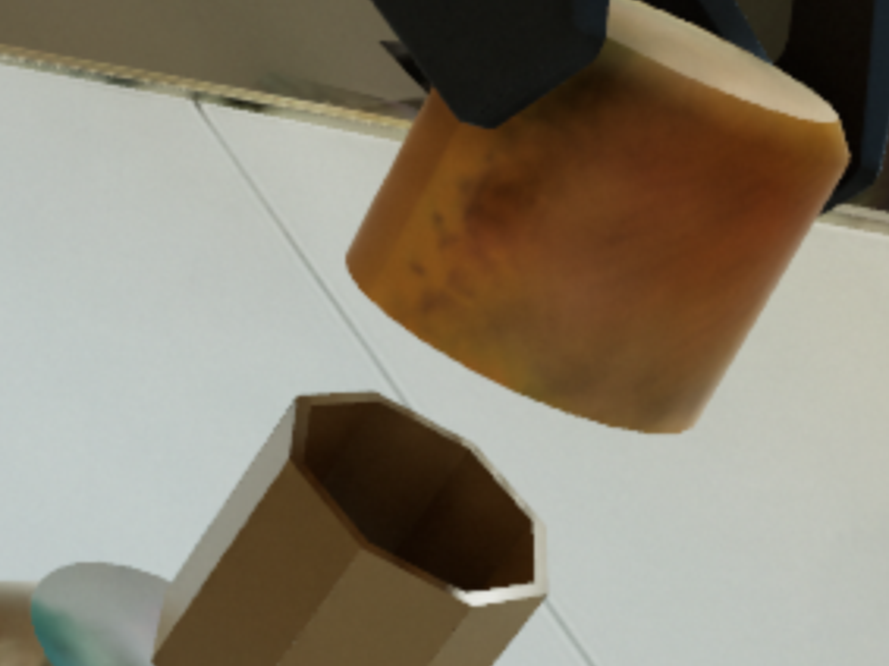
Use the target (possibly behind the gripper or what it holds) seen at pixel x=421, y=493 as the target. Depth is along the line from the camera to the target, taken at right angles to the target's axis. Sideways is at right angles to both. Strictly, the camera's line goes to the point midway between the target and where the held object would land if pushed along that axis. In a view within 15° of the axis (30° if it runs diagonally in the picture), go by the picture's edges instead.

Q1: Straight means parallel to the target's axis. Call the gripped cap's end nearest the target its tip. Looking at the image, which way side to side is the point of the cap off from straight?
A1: Right

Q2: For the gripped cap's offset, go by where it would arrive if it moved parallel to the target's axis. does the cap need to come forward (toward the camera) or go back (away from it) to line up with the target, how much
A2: forward, 3.5 mm

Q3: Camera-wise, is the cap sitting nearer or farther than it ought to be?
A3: farther

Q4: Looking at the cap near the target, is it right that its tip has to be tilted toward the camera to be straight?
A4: No
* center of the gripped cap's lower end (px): [521, 333]
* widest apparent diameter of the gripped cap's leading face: 390 px
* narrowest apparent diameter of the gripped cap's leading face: 104 px
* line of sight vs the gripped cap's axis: 74°
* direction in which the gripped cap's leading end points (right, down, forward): [-0.38, 0.86, 0.33]
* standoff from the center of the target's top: 16.9 mm
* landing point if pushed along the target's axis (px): [422, 471]
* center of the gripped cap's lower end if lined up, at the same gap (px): [522, 353]
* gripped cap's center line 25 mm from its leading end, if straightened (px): [683, 109]
